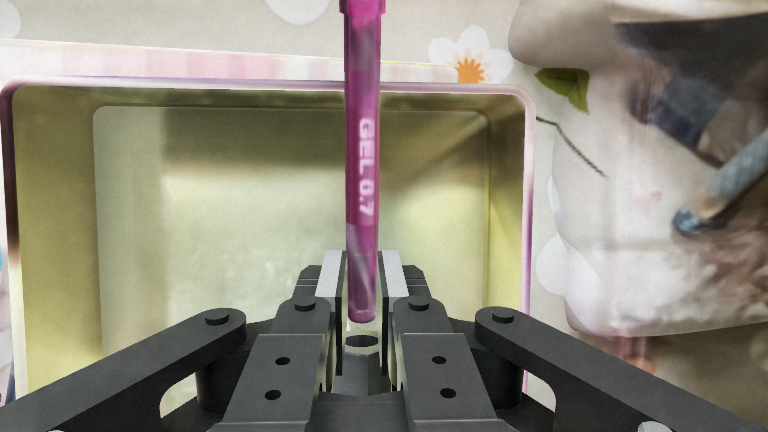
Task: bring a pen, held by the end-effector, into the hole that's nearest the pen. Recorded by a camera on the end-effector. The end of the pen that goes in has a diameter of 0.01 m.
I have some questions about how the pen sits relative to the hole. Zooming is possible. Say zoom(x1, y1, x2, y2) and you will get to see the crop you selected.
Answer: zoom(250, 210, 440, 400)
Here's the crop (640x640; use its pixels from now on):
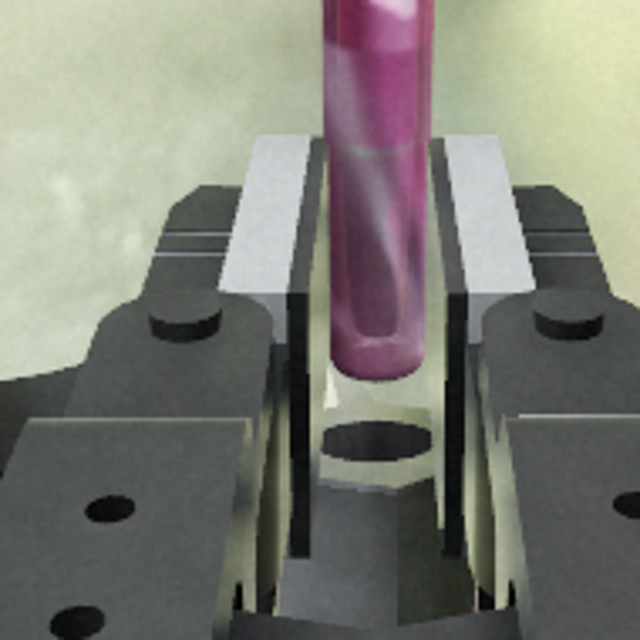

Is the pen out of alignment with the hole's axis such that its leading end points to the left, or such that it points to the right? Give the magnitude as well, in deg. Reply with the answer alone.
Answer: 0°

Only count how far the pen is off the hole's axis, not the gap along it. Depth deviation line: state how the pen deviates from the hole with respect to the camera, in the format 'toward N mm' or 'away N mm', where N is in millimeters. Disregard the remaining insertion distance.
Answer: away 1.9 mm

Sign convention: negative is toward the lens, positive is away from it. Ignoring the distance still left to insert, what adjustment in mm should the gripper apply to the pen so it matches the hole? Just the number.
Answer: -1.9

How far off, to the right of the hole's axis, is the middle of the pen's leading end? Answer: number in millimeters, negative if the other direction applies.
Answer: 0.2

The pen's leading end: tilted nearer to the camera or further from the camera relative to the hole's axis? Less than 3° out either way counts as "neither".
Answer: further

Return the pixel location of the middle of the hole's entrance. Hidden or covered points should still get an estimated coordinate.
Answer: (375, 440)

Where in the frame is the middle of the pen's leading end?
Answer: (377, 365)

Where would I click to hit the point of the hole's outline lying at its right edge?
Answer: (437, 439)

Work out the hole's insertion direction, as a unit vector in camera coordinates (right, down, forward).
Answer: [0.00, 1.00, 0.08]

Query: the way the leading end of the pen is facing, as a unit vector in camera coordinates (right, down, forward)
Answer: [-0.02, 0.95, 0.32]

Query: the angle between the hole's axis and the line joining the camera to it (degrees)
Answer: 71°

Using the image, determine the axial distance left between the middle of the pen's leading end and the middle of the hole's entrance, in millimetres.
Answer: 6.9 mm

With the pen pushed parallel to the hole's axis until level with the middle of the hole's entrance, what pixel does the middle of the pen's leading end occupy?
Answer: (377, 434)

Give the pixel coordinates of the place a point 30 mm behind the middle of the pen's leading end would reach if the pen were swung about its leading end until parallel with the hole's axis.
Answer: (376, 56)

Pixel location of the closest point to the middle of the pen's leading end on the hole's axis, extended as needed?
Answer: (375, 370)
